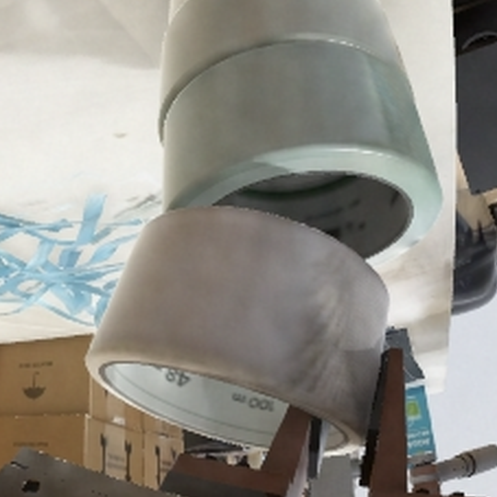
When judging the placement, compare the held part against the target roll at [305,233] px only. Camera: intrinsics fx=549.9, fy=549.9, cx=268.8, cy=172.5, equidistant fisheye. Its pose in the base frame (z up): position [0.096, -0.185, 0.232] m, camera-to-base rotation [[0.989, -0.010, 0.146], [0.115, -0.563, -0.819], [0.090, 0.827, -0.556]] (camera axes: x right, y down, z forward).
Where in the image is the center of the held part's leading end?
x=260, y=284
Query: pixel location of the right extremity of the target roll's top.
x=441, y=215
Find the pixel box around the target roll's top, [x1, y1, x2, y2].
[161, 147, 443, 287]
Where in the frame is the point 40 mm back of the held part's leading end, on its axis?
x=228, y=391
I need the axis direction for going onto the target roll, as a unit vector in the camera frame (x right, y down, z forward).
[-0.09, -0.83, 0.56]
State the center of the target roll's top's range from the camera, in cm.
20.3 cm
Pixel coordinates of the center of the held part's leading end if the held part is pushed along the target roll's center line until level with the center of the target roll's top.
x=255, y=234
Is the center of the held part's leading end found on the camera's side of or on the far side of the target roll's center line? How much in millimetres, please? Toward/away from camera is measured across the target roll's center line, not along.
camera's side, 3.8 mm
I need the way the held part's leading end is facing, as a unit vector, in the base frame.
[0.34, -0.06, -0.94]
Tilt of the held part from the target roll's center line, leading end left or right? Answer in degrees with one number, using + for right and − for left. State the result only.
19
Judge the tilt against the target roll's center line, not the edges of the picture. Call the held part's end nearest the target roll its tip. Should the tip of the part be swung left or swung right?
It should be swung left.
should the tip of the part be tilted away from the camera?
no
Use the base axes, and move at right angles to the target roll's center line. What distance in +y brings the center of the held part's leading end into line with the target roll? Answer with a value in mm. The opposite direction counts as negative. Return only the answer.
-0.4
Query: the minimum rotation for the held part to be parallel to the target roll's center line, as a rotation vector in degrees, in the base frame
[3, 20, 0]
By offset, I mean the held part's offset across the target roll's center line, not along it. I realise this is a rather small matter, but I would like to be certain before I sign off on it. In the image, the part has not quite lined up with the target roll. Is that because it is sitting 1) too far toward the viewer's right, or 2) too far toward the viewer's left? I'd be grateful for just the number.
2
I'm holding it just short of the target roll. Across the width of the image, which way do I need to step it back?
To the right.
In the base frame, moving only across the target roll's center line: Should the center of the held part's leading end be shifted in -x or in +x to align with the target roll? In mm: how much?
+x, 18.4 mm
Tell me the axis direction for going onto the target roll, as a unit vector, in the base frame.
[0.00, 0.00, -1.00]
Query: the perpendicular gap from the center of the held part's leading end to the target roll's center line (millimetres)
18.4 mm
